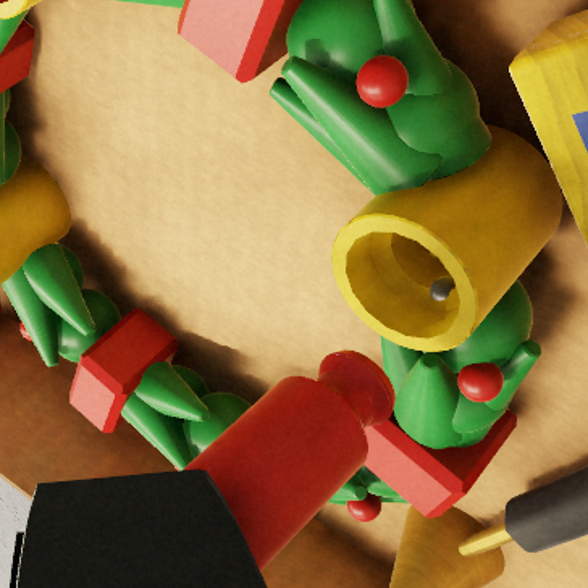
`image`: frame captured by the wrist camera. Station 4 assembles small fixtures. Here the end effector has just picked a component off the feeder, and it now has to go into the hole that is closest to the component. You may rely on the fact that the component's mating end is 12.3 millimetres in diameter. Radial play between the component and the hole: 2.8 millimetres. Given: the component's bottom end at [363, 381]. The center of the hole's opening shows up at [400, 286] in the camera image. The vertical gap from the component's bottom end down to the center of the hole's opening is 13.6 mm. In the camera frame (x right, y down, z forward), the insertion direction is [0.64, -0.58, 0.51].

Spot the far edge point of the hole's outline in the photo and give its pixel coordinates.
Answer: [373, 317]

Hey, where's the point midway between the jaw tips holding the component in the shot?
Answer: [108, 540]

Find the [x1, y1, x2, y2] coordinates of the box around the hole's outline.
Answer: [346, 231, 459, 337]

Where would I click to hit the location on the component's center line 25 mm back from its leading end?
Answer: [249, 491]

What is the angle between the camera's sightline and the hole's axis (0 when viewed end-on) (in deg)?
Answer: 48°

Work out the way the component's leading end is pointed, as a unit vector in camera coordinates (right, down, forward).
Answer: [0.69, -0.55, 0.47]

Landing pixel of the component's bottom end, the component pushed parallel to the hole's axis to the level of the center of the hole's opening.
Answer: [411, 326]

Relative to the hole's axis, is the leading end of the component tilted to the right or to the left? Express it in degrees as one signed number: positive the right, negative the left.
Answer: 3

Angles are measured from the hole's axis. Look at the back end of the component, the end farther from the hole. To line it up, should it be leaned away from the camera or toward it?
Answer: Toward it

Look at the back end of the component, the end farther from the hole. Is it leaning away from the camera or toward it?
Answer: Away

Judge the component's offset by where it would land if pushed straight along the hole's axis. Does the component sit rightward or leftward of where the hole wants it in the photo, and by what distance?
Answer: Rightward, 5.1 mm

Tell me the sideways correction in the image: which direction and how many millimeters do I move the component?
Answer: Left, 5.1 mm

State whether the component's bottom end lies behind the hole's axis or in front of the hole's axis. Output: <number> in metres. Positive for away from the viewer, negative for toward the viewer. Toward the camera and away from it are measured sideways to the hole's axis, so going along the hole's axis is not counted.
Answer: 0.0050
